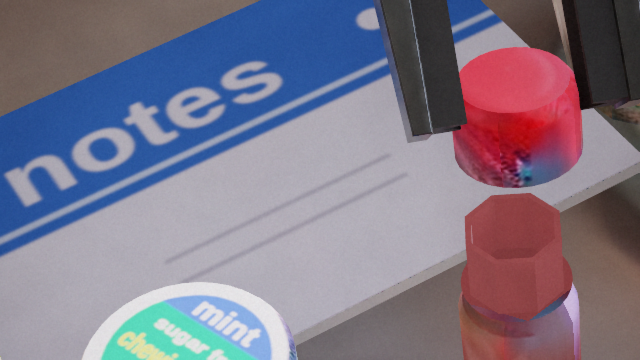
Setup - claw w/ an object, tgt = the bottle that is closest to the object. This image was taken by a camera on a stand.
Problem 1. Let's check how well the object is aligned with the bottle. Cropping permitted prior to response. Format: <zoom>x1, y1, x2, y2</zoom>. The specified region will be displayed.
<zoom>310, 10, 640, 340</zoom>
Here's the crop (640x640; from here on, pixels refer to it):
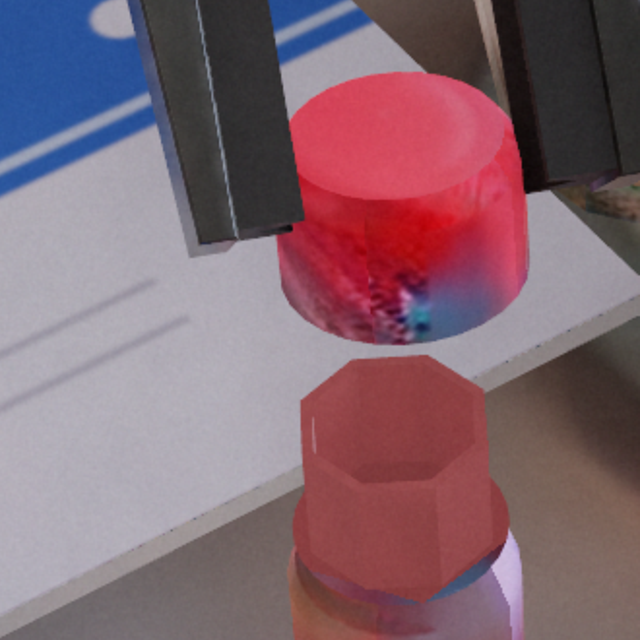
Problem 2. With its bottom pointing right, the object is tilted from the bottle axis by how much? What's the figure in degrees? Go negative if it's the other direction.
1
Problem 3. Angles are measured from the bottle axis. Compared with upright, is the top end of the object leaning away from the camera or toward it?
away
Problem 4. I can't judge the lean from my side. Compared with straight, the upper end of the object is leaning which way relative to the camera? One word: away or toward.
away
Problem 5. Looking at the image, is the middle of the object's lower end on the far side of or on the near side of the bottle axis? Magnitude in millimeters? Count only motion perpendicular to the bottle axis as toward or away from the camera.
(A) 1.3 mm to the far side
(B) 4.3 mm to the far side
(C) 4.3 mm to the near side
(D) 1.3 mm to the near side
B
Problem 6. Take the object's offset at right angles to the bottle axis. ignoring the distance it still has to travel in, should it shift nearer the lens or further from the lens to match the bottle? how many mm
nearer the lens, 4.3 mm
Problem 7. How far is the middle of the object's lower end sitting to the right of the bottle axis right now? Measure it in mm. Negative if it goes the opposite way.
2.6
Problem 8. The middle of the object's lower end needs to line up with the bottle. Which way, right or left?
Left
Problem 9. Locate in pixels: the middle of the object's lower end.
(404, 270)
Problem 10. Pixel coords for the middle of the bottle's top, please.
(393, 422)
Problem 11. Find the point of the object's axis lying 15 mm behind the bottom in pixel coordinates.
(396, 165)
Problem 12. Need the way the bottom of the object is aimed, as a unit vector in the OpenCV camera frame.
[0.12, 0.78, 0.61]
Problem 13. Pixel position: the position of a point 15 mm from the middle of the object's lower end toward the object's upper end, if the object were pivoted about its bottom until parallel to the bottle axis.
(398, 175)
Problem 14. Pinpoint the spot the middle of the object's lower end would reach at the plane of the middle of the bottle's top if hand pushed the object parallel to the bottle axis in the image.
(412, 395)
